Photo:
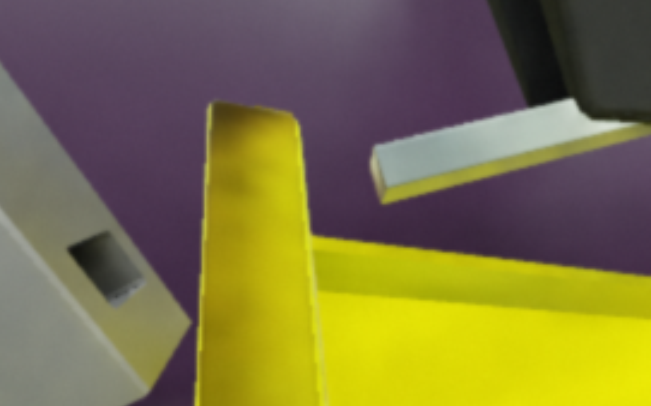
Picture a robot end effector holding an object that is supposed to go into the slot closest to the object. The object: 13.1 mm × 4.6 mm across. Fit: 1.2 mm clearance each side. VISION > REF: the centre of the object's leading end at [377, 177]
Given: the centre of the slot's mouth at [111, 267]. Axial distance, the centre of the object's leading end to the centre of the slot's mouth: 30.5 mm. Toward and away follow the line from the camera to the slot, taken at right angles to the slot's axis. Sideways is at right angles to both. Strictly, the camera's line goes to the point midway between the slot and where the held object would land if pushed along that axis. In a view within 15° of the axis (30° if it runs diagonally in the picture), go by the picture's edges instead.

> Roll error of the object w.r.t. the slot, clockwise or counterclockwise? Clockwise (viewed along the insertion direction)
clockwise

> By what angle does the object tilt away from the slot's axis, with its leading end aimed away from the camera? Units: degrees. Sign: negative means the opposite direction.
-1

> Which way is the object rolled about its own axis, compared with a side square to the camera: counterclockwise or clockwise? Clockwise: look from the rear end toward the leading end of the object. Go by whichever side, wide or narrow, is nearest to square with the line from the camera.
clockwise

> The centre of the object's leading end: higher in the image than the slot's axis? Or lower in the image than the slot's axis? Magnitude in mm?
4.0 mm lower

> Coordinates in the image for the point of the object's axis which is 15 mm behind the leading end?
[496, 147]

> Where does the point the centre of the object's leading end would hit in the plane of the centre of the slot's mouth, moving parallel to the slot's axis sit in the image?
[138, 298]
